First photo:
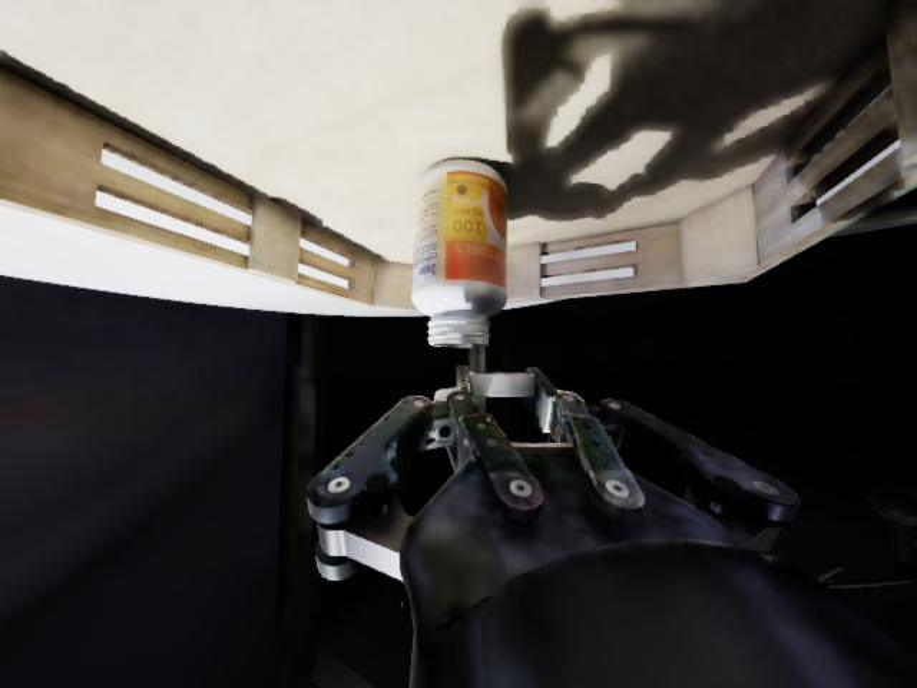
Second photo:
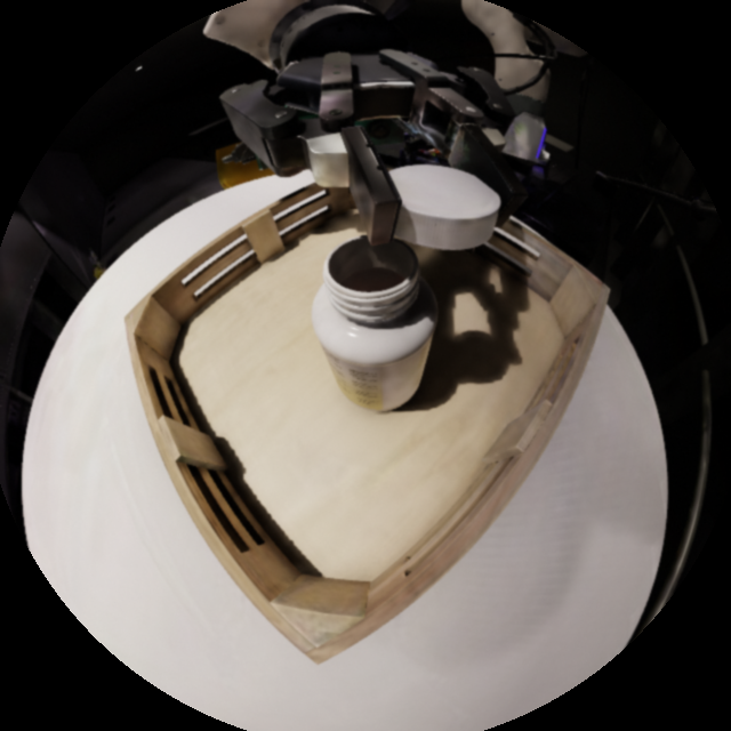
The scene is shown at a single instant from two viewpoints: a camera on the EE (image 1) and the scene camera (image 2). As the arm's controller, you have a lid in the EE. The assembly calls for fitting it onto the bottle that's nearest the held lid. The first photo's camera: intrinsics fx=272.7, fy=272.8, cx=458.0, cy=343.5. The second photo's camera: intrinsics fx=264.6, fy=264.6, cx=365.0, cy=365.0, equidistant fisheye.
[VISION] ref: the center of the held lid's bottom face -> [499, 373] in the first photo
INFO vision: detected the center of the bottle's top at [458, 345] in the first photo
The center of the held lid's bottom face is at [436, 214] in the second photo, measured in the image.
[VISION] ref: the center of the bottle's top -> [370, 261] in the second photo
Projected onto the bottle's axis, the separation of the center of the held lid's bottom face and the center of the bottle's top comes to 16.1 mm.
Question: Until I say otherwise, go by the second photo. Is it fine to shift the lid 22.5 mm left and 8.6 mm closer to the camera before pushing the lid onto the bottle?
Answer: Yes. It's already straight, so go ahead.
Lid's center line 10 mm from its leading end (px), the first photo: [499, 390]
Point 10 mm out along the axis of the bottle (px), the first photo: [458, 362]
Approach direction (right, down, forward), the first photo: [0.01, -1.00, 0.08]
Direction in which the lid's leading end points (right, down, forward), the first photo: [0.02, -1.00, 0.07]
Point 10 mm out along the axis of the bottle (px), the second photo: [369, 239]
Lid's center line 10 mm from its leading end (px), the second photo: [439, 189]
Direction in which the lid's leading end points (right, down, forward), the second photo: [0.08, 0.43, 0.90]
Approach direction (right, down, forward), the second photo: [0.07, 0.45, 0.89]
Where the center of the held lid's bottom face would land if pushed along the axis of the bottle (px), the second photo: [431, 250]
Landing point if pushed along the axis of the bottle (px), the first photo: [499, 345]
